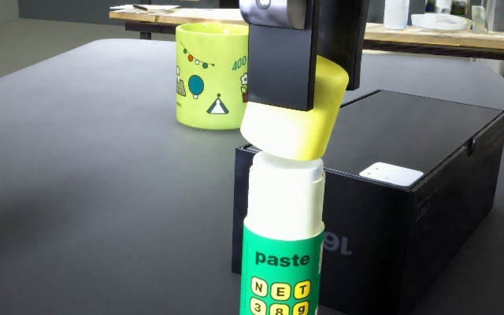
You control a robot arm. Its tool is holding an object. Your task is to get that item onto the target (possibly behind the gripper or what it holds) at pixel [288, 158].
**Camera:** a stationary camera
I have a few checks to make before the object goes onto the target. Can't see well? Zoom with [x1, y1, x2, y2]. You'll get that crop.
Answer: [220, 40, 380, 200]
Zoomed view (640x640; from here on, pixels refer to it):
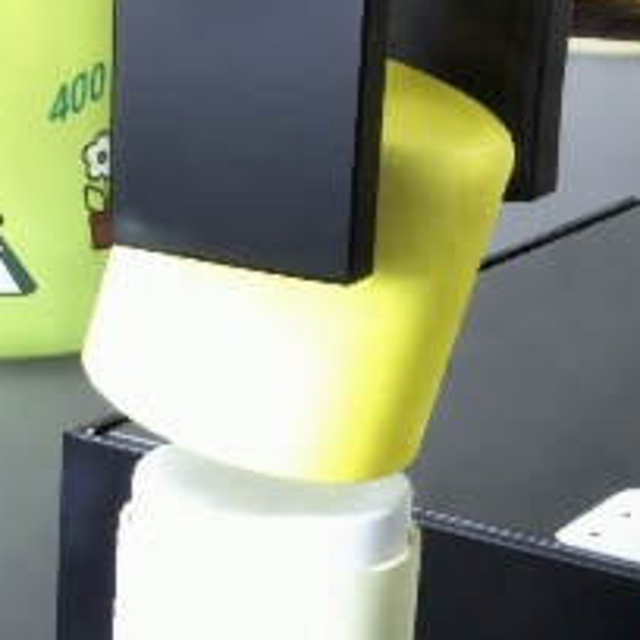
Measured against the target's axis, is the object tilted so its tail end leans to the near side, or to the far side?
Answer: near side
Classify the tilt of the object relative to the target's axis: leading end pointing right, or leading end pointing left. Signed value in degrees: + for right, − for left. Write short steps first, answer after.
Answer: Leading end at (250, 398)
10 mm back along its center line: (282, 296)
If it were straight, that would be at (257, 288)
The difference has a component of 25.3 px right
At about 11.5 px/mm, that's 25.3 / 11.5 = 2.2 mm
Its tail end leans asin(2.2 / 10) = 13° that way, so its leading end points left
=> -13
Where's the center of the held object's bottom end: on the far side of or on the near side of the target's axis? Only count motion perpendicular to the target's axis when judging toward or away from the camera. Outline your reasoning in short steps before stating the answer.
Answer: Leading end at (250, 398), target at (273, 473)
Gap along the axis ≈ 6.3 mm
Pushed straight on, it lands at (246, 466)
Its miss has a component of 4.7 px to the far side
Scale that way ≈ 3.59 px/mm
Offset = 4.7 / 3.59 = 1.3 mm
=> far side
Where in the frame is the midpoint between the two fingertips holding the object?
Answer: (334, 227)
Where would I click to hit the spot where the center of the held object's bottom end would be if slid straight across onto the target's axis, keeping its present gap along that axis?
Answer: (277, 404)
